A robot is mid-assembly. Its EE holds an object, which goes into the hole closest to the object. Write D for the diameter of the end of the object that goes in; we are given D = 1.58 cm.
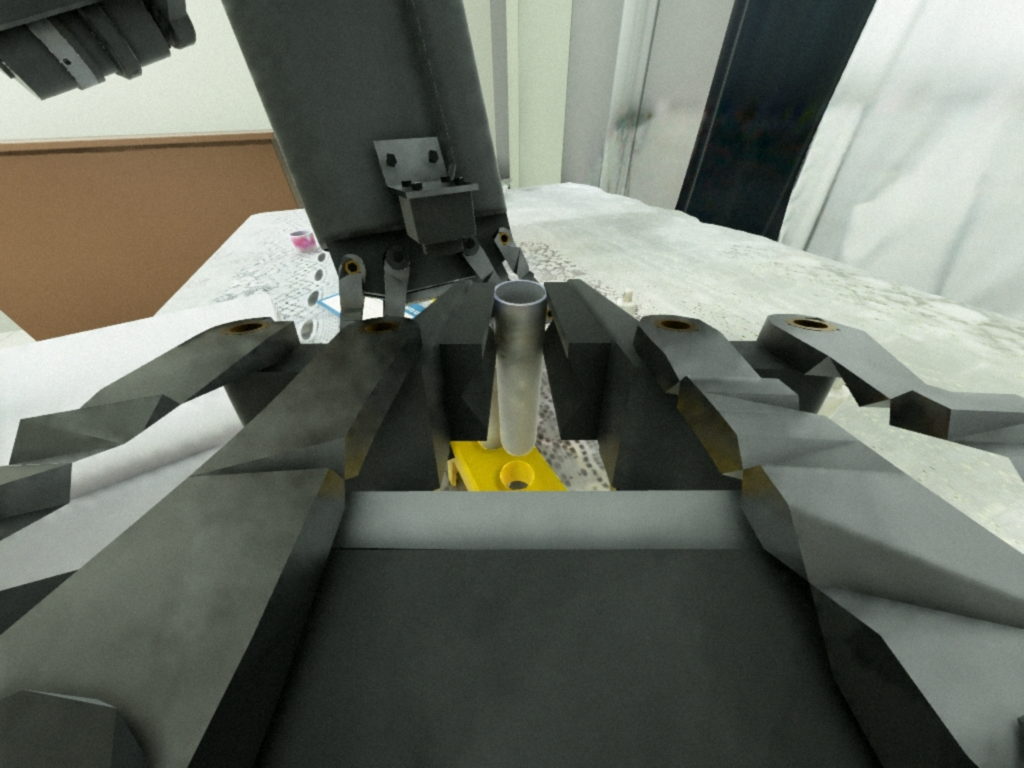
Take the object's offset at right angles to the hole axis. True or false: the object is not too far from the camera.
False
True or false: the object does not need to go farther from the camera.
True
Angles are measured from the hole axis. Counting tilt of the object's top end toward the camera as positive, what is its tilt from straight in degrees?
2°
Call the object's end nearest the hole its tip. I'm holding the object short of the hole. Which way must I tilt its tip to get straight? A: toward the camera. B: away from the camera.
A
